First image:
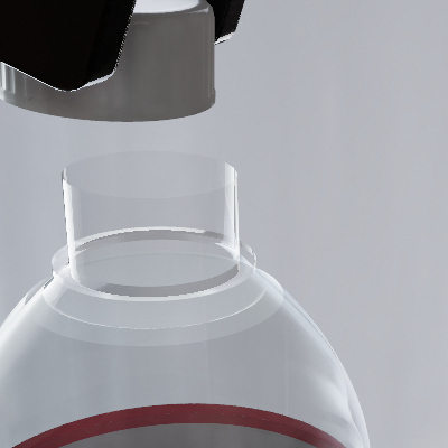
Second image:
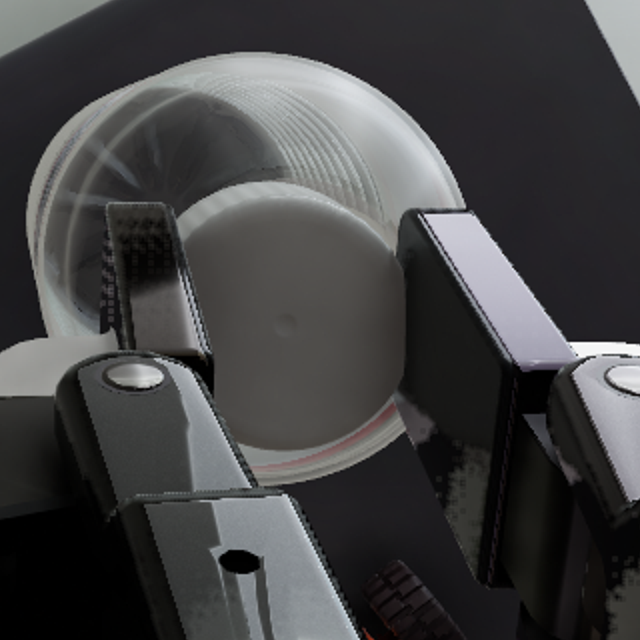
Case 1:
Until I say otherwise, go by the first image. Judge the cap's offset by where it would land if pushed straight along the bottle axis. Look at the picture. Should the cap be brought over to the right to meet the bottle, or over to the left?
right
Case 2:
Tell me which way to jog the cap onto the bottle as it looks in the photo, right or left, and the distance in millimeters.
Right, 5 millimeters
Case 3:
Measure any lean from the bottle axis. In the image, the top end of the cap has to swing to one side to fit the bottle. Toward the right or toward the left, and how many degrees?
Toward the left, 2°
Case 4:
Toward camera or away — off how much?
6 mm toward the camera.
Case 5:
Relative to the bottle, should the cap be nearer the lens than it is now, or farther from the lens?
Farther
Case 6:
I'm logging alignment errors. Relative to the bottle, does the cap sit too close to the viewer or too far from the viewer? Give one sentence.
It sits too close to the viewer.
